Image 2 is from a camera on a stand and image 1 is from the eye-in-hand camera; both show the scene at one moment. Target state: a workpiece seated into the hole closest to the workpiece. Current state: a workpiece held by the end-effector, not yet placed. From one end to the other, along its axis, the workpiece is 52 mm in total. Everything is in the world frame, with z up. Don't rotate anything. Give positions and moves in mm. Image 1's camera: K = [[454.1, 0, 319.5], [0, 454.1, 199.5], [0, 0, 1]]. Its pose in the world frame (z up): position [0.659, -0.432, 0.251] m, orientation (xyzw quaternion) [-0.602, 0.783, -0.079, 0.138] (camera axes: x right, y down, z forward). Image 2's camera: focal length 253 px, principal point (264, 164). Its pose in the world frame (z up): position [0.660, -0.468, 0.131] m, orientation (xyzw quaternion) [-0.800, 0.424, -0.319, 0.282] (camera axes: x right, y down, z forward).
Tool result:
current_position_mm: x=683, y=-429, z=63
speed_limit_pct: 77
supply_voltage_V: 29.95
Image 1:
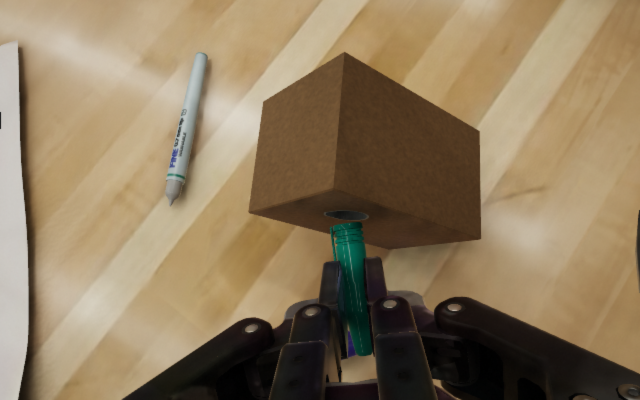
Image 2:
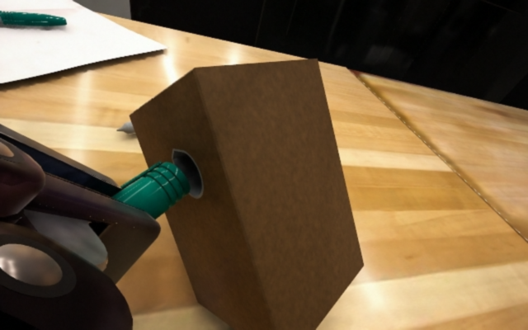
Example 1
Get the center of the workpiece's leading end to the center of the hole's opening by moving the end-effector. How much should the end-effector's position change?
x=4, y=-1, z=0
